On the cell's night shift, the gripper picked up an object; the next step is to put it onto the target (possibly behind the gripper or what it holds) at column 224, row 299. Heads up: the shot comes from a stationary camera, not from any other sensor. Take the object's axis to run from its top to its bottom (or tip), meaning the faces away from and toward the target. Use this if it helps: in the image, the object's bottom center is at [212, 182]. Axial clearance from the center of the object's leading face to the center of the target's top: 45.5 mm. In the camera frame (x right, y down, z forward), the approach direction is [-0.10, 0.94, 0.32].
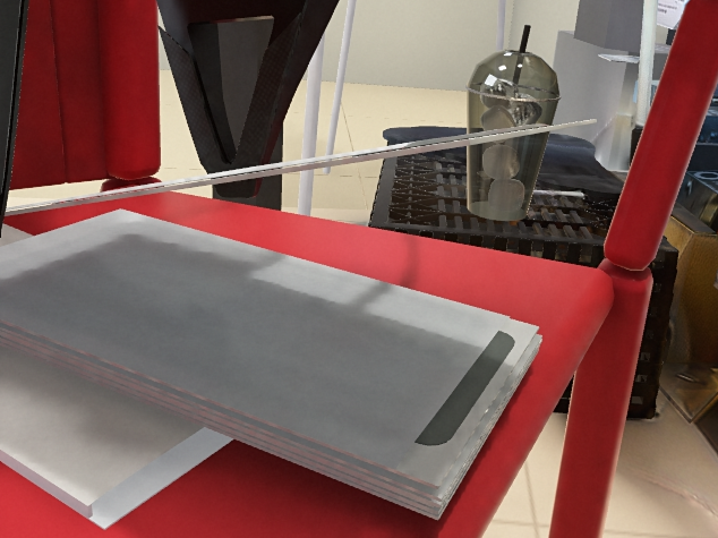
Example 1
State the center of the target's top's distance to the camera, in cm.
22.3 cm
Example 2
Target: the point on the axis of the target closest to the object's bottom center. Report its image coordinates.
[223, 156]
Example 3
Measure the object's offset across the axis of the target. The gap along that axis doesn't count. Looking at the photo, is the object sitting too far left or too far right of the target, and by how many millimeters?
Too far left, 2.8 mm
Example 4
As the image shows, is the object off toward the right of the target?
No
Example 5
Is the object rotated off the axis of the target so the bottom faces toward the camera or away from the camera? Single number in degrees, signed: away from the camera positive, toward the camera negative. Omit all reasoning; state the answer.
-16.8
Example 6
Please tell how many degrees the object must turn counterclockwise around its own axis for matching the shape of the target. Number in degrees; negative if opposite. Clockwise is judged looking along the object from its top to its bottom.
2.0
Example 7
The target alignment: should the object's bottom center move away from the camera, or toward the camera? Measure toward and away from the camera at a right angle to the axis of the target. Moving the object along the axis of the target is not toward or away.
away
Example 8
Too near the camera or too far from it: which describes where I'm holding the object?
Too near the camera.
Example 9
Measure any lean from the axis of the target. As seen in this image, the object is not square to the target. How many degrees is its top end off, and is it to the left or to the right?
10.0 degrees, to the left
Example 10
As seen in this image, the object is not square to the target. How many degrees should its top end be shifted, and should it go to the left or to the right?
10.0 degrees, to the right
